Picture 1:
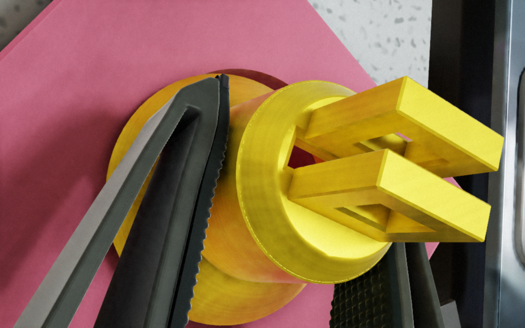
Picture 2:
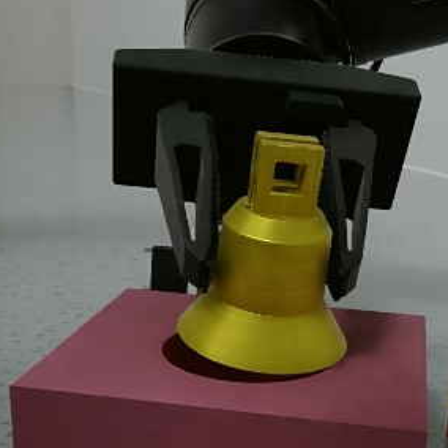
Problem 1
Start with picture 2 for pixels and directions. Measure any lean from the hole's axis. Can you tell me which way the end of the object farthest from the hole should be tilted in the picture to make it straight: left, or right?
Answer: Left
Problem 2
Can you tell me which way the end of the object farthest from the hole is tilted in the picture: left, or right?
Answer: Right
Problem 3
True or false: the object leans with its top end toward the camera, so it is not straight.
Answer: True
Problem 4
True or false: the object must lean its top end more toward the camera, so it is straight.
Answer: False
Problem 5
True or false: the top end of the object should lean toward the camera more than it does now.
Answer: False
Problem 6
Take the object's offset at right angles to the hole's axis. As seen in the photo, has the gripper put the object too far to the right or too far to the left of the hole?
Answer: It has put it too far to the right.
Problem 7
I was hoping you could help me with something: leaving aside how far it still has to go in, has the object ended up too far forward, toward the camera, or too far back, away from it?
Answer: back
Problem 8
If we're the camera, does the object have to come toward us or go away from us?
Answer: toward us
